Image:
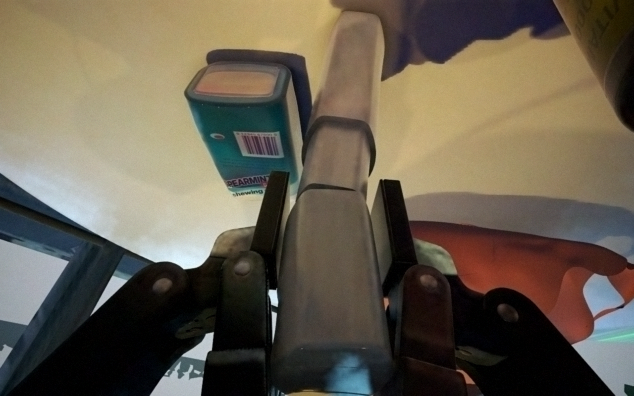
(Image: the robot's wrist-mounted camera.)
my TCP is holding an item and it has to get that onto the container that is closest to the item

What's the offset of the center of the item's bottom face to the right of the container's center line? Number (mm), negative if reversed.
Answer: +0.5

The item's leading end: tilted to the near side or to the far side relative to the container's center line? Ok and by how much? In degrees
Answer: Far side, 13 deg

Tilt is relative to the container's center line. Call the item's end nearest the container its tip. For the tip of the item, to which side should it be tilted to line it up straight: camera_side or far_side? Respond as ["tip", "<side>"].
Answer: ["tip", "camera_side"]

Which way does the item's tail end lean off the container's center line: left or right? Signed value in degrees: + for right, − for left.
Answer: +8

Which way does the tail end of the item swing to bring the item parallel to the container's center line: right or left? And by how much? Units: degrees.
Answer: Left, 8 deg

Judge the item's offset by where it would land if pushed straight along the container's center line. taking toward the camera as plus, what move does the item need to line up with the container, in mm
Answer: +1.9 mm

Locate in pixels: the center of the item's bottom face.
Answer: (327, 237)

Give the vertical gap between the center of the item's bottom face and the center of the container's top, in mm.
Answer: 6.3 mm

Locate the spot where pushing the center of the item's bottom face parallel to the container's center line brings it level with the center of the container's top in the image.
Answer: (329, 221)

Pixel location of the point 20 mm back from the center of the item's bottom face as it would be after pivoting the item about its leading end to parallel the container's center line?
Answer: (317, 296)

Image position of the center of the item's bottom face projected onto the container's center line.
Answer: (326, 234)
